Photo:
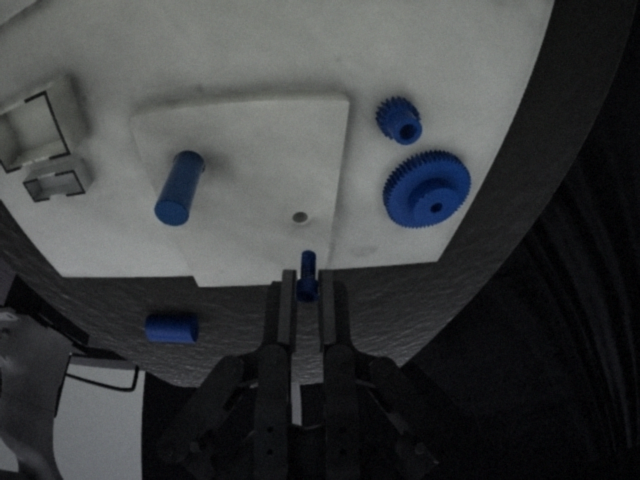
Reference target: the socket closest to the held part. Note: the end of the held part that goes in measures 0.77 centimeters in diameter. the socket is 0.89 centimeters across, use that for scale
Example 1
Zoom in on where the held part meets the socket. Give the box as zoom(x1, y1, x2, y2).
zoom(240, 180, 360, 300)
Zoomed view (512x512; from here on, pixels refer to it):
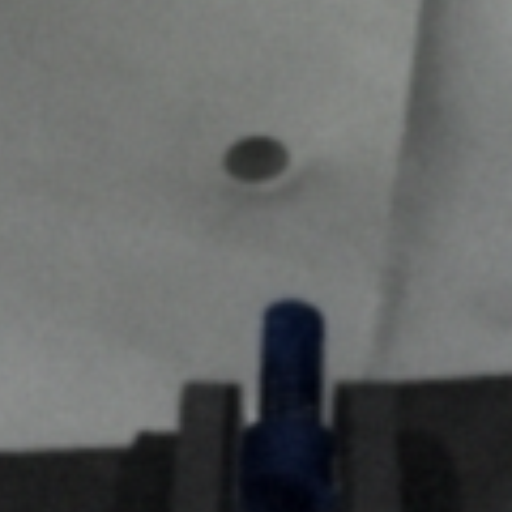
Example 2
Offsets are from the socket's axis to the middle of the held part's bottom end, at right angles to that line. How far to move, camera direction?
2 mm toward the camera.
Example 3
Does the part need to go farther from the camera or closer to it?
Closer to the camera, by 2 mm.
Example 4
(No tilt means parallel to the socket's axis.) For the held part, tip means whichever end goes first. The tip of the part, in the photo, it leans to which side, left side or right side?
right
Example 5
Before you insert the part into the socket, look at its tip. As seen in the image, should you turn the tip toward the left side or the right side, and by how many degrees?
The left side, 7 degrees
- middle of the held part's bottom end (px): (293,317)
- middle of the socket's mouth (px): (256,160)
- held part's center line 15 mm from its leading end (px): (289,416)
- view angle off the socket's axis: 46°
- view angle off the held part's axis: 52°
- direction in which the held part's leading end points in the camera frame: [0.01, -0.75, 0.66]
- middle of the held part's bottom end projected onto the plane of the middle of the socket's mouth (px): (275,166)
